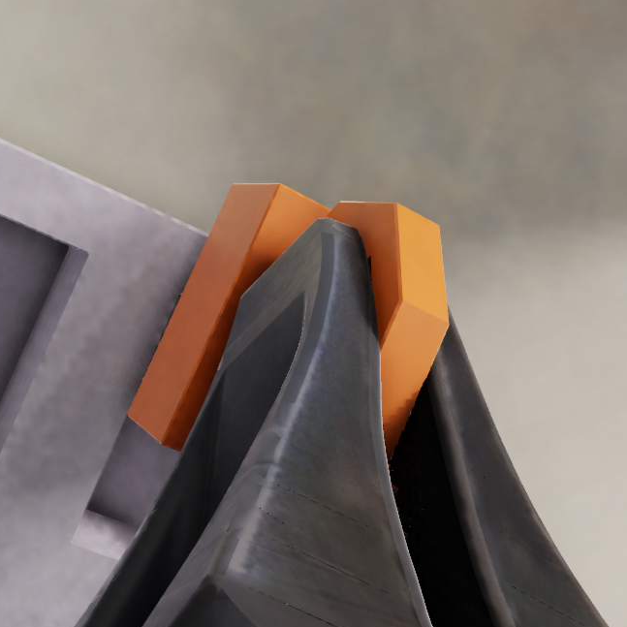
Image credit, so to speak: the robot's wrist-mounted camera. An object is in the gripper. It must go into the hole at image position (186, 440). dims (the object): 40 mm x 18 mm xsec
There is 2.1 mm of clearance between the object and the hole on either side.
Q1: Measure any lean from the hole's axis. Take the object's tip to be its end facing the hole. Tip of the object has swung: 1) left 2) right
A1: 1
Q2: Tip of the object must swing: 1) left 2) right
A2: 2
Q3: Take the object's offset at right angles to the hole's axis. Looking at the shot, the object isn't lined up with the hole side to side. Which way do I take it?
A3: Left
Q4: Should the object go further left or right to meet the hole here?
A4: left
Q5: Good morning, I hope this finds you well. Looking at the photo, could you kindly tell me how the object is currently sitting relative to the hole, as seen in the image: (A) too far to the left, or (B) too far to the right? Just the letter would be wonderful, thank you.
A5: B
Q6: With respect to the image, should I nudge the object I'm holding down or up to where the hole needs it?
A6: down
